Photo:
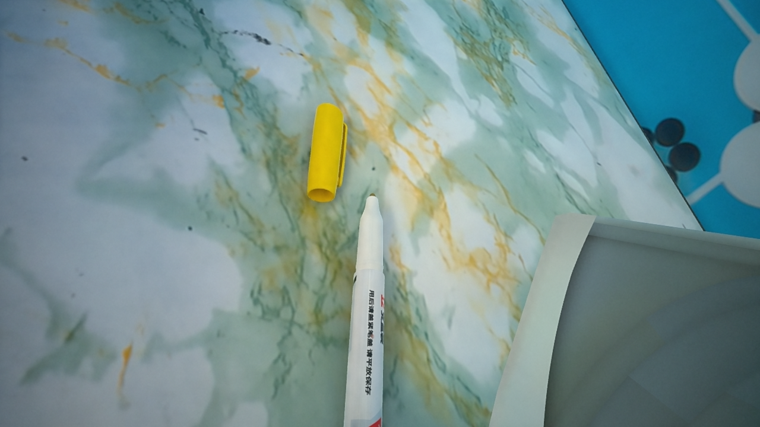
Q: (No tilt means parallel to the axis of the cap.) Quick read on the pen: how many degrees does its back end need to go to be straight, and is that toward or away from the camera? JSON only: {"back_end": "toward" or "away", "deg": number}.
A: {"back_end": "away", "deg": 3}
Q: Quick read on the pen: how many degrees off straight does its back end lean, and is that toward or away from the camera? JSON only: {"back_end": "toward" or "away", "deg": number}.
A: {"back_end": "toward", "deg": 3}
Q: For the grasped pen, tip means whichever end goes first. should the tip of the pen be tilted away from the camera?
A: no
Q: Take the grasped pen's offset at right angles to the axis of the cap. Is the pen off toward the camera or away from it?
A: toward
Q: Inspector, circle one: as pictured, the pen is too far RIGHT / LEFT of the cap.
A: Right
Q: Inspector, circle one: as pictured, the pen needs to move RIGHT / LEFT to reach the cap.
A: Left
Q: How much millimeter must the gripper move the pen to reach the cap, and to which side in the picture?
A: 19.0 mm to the left
